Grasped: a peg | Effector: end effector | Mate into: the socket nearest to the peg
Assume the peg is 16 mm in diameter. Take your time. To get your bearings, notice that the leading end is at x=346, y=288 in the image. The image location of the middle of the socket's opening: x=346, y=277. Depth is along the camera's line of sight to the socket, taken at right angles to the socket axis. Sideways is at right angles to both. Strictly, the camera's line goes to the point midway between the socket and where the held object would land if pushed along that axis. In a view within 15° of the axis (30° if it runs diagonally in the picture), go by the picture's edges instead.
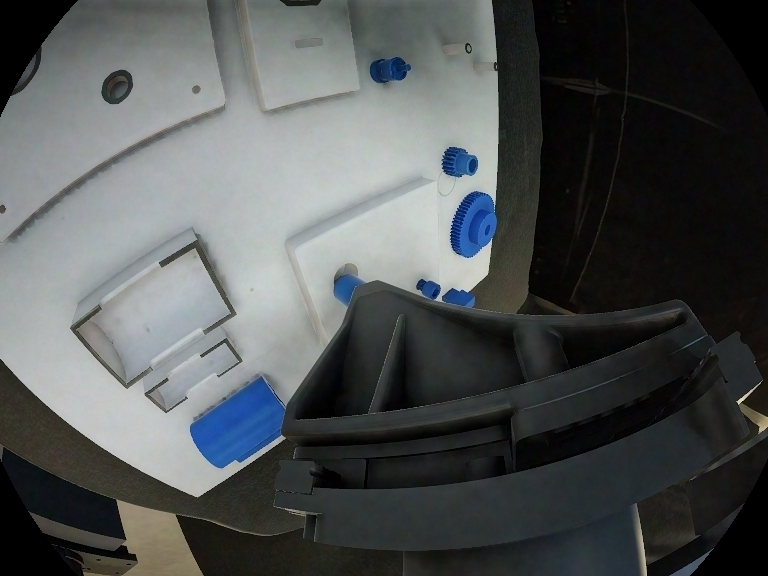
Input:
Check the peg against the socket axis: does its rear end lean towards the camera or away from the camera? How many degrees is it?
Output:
10.7° towards
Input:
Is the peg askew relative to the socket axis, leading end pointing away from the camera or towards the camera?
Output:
away
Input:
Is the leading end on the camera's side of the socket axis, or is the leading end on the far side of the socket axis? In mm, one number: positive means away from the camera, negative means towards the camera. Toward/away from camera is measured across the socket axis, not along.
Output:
-5.7
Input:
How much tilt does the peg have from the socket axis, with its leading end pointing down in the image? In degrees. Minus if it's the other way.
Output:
0.8
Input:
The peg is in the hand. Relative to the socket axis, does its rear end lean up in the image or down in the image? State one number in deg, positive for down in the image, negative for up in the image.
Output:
-0.8
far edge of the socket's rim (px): x=354, y=283
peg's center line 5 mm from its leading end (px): x=351, y=291
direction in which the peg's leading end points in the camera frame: [-0.57, -0.33, 0.75]
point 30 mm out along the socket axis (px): x=381, y=301
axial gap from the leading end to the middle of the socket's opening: 10.6 mm
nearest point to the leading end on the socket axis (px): x=357, y=285
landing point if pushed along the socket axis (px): x=335, y=280
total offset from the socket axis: 7.4 mm
